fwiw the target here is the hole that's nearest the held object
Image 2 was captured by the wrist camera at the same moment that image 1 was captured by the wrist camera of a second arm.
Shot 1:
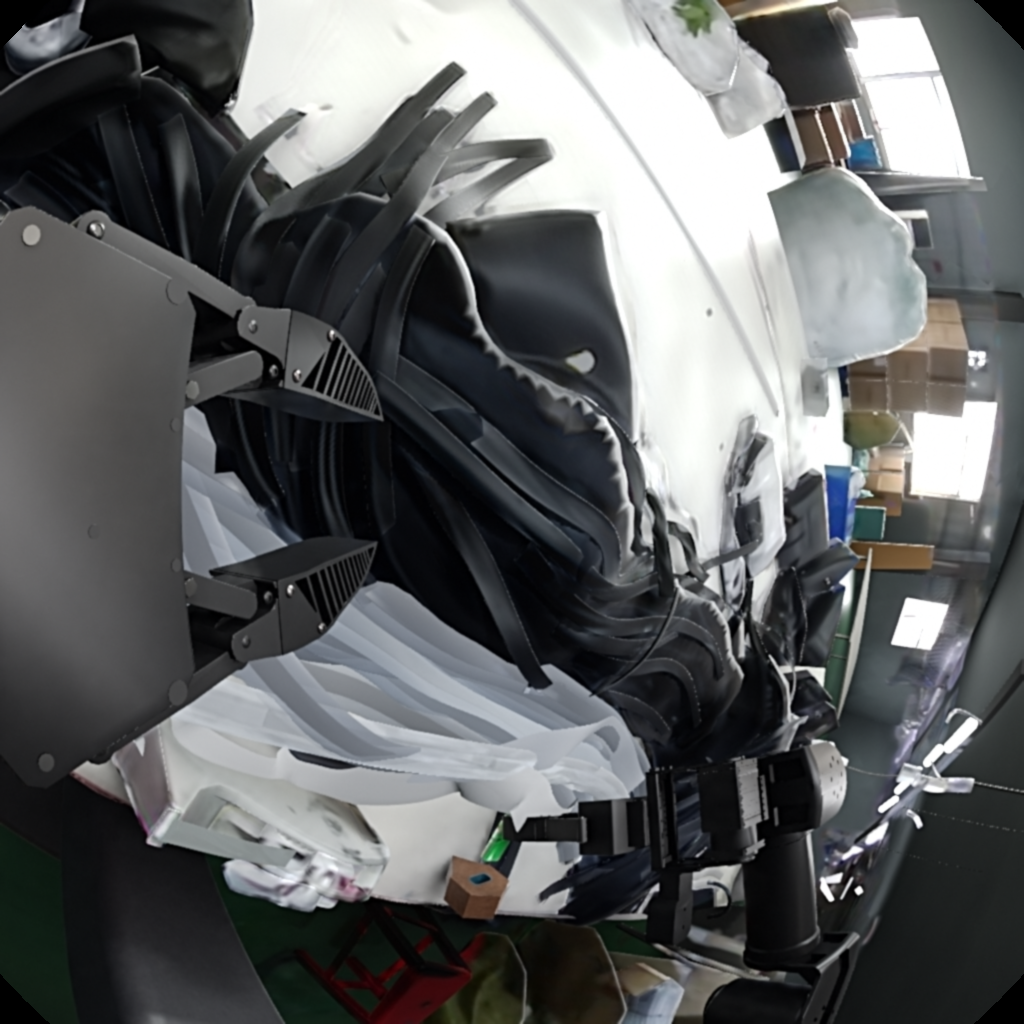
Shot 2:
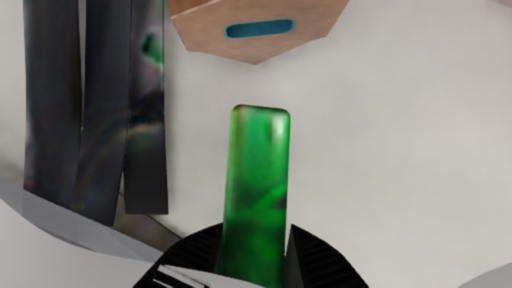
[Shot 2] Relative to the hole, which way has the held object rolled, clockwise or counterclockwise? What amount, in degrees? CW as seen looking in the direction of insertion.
clockwise, 7 degrees

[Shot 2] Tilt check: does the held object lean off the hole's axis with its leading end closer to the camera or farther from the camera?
farther

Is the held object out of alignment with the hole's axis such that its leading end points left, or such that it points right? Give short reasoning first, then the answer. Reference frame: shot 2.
Leading end at (261,107)
50 mm back along its center line: (251,240)
If it were straight, that would be at (276,237)
The difference has a component of 24.9 px left
At about 2.68 px/mm, that's 24.9 / 2.68 = 9.3 mm
Its rear end leans asin(9.3 / 50) = 11° that way, so its leading end points right
Answer: right

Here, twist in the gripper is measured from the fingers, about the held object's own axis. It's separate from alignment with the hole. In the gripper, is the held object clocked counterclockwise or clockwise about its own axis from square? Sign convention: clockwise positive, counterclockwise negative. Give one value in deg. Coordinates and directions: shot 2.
7
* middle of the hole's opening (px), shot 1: (480,878)
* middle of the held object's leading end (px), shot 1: (488,859)
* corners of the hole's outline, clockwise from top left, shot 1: (468,878), (484,872), (492,879), (476,885)
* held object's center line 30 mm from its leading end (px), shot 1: (500,840)
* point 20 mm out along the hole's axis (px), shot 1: (484,866)
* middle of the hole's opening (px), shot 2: (259,29)
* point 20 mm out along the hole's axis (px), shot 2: (265,79)
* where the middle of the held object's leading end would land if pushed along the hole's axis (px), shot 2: (251,29)
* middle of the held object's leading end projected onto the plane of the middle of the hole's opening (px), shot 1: (482,878)
